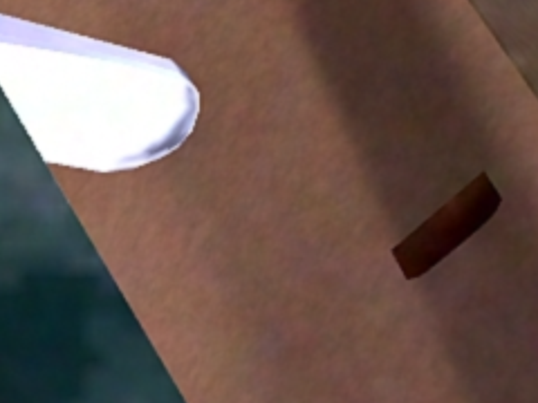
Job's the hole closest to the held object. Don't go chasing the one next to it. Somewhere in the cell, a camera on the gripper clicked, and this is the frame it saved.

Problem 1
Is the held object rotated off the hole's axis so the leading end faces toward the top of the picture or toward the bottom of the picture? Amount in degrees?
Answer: 8° up

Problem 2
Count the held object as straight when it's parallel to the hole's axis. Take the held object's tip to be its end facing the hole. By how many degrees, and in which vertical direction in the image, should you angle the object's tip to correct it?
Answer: 8° down

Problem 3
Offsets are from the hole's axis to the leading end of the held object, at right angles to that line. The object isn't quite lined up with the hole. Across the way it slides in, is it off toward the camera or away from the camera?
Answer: away

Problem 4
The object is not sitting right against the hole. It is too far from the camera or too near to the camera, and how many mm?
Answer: Too far from the camera, by 5.8 mm.
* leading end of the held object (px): x=178, y=126
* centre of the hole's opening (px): x=447, y=228
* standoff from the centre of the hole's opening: 29.8 mm
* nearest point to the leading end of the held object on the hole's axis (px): x=234, y=136
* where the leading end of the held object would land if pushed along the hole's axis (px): x=391, y=217
